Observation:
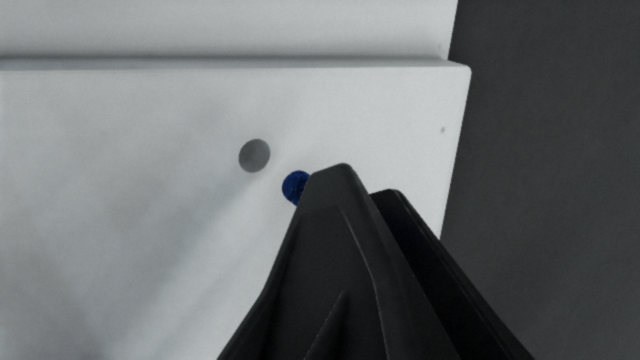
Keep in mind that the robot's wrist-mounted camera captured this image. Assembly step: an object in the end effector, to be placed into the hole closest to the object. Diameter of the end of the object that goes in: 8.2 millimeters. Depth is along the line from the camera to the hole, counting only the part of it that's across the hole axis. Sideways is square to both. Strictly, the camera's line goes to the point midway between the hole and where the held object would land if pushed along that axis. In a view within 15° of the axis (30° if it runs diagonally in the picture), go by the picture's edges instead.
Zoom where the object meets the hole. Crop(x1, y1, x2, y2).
crop(210, 110, 340, 240)
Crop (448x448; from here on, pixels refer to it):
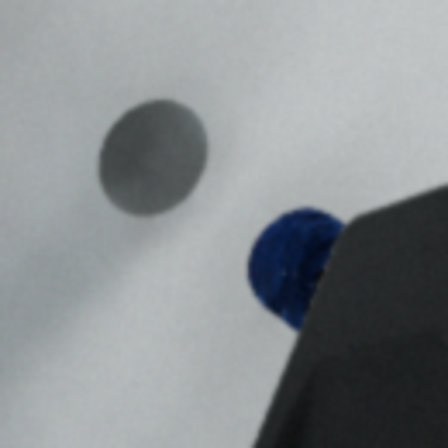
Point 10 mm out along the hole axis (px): [220, 203]
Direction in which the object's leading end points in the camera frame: [-0.46, -0.28, 0.85]
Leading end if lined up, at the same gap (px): [251, 224]
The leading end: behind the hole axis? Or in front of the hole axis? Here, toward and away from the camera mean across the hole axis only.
Behind
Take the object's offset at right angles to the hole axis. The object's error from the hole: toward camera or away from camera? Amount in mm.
Away from camera, 5.1 mm.
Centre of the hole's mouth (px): [154, 158]
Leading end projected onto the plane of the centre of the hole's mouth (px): [198, 193]
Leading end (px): [296, 260]
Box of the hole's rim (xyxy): [100, 101, 207, 214]
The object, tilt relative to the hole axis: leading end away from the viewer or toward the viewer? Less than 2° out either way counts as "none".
Away
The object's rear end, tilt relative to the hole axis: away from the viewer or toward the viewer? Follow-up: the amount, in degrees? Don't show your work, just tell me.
Toward, 8°
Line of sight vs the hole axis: 34°
